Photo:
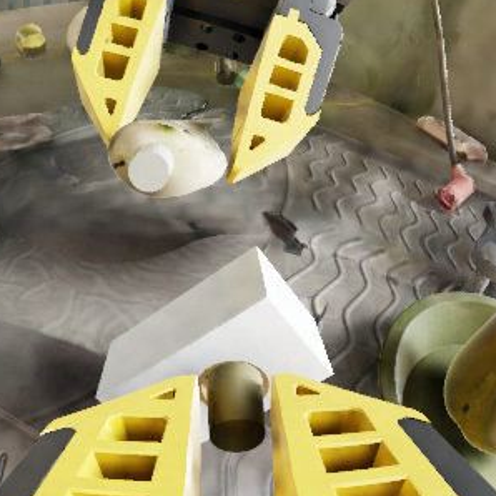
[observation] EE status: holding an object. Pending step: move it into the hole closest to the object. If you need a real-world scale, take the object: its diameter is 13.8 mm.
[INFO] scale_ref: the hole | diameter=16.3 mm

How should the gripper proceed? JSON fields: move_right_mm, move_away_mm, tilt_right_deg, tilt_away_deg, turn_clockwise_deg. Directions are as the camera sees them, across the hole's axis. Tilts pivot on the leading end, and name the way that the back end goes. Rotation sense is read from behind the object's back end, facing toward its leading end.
{"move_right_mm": -0.5, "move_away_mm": 6.4, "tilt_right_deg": 1, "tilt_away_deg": 0, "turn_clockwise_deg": 0}
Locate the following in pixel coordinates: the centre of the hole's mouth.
(232, 388)
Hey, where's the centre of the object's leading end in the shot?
(234, 381)
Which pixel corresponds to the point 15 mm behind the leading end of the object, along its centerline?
(236, 426)
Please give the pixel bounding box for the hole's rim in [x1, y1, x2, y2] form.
[201, 365, 263, 408]
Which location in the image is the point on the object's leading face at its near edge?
(232, 360)
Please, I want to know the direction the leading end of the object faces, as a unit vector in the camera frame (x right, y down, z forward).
[-0.05, -0.43, 0.90]
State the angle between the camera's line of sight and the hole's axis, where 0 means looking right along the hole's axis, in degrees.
45 degrees
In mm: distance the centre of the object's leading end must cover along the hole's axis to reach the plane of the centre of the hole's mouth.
4.2 mm
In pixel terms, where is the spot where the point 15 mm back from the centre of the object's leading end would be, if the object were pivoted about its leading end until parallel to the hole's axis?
(237, 426)
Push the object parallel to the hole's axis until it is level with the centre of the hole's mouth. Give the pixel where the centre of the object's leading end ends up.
(233, 370)
